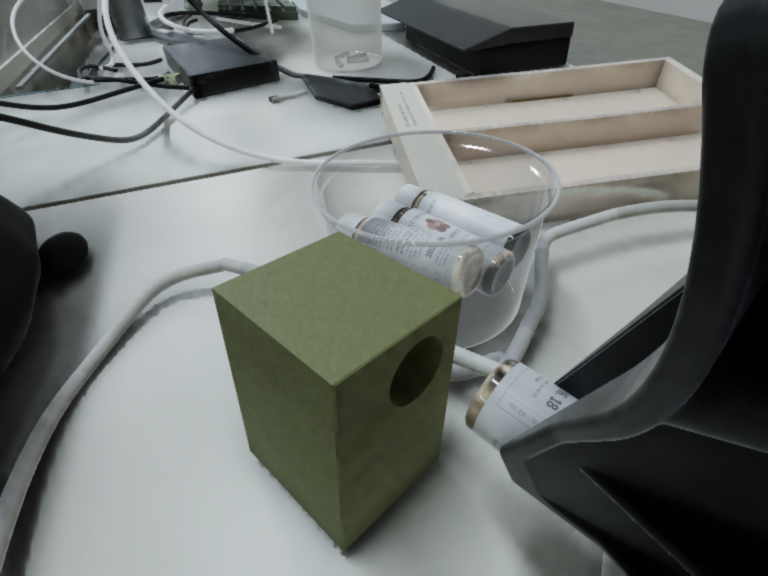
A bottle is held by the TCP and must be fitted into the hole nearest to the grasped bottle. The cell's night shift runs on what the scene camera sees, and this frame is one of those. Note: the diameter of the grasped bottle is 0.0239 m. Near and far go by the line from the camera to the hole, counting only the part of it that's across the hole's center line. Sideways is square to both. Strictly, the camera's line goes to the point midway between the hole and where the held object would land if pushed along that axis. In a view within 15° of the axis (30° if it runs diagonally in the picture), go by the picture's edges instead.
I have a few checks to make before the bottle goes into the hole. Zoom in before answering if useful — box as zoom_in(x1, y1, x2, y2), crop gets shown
zoom_in(340, 230, 580, 470)
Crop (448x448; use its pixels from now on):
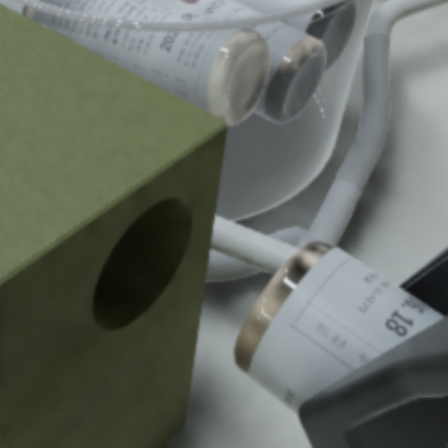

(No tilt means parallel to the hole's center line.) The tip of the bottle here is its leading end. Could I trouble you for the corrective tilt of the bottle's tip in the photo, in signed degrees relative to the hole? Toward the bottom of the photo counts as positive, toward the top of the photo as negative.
+3°

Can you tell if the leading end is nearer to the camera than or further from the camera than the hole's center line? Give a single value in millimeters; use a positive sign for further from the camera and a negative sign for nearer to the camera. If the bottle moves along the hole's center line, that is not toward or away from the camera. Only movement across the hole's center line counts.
3.4

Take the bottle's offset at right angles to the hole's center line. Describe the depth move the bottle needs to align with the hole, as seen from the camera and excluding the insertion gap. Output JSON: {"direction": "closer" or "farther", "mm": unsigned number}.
{"direction": "closer", "mm": 3.4}

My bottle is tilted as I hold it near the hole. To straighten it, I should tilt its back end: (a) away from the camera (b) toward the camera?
b

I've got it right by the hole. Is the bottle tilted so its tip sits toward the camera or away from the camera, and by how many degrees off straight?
Tip toward the camera, 6°
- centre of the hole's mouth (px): (144, 264)
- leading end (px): (274, 298)
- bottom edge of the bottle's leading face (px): (231, 361)
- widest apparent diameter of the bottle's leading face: 152 px
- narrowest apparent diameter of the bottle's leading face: 31 px
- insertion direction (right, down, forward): [-0.72, -0.42, 0.56]
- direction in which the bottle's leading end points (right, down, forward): [-0.73, -0.49, 0.47]
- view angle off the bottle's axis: 79 deg
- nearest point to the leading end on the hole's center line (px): (244, 332)
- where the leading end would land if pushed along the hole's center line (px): (174, 234)
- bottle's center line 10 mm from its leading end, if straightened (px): (331, 334)
